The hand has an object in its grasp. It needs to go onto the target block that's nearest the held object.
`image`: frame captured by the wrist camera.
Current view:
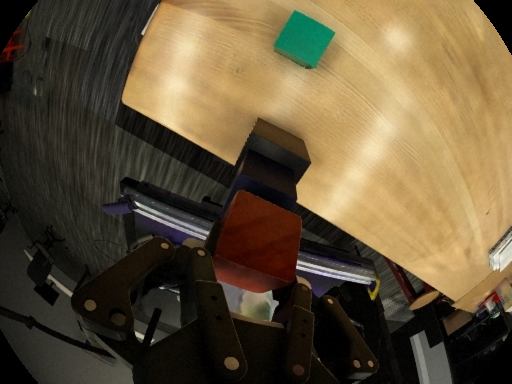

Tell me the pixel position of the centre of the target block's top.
(255, 209)

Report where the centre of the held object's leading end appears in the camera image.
(257, 219)

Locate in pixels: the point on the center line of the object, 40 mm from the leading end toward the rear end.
(245, 266)

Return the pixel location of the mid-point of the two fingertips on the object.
(247, 244)

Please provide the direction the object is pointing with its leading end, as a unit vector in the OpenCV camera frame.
[0.22, -0.73, 0.65]

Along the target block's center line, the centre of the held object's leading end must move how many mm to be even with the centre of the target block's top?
11 mm

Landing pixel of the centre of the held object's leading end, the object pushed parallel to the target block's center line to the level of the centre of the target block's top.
(259, 210)

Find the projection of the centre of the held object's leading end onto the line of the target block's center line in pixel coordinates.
(254, 217)

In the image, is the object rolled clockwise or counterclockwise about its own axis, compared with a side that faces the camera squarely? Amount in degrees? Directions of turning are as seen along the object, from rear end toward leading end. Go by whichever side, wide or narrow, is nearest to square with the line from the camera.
clockwise, 16°

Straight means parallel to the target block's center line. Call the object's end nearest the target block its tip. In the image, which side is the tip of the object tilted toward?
Right

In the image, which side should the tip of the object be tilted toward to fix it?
Left

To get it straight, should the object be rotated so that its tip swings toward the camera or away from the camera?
Away from the camera

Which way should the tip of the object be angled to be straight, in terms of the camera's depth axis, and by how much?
Away from the camera, 15°
